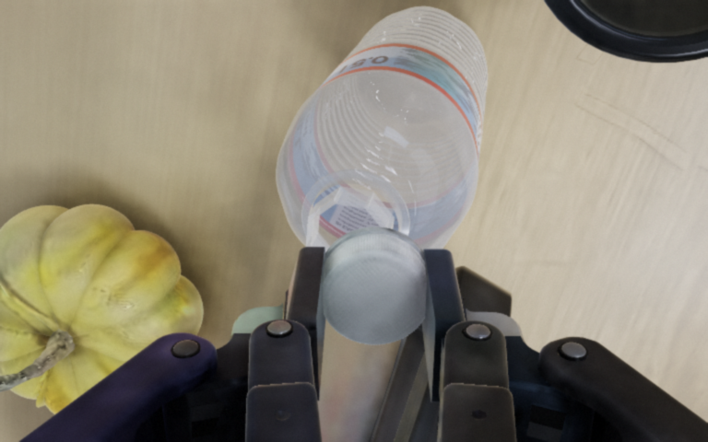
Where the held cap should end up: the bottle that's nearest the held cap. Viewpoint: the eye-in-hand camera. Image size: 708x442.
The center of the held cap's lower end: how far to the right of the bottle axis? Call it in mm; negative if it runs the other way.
+10.3
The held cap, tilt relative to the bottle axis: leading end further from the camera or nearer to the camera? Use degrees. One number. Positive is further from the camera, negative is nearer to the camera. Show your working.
Leading end at [374, 275]
10 mm back along its center line: [375, 295]
If it were straight, that would be at [367, 295]
The difference has a component of 2.2 px nearer to the camera
At about 3.39 px/mm, that's 2.2 / 3.39 = 0.6 mm
Its tail end leans asin(0.6 / 10) = 3° that way, so its leading end points further from the camera
Final answer: +3
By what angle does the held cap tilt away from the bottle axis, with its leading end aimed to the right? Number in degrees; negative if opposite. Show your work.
Leading end at [374, 275]
10 mm back along its center line: [375, 295]
If it were straight, that would be at [367, 295]
The difference has a component of 6.8 px to the right
At about 4.01 px/mm, that's 6.8 / 4.01 = 1.7 mm
Its tail end leans asin(1.7 / 10) = 10° that way, so its leading end points to the left
Final answer: -10
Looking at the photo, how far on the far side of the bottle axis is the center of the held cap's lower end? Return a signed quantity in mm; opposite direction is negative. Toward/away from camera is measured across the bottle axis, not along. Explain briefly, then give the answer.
Leading end at [374, 275], bottle at [347, 239]
Gap along the axis ≈ 4.4 mm
Pushed straight on, it lands at [377, 267]
Its miss has a component of 15.8 px further from the camera
Scale that way ≈ 3.27 px/mm
Offset = 15.8 / 3.27 = 4.8 mm
Final answer: +4.8
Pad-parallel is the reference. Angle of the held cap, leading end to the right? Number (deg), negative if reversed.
0
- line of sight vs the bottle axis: 29 deg
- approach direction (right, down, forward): [0.19, -0.42, 0.89]
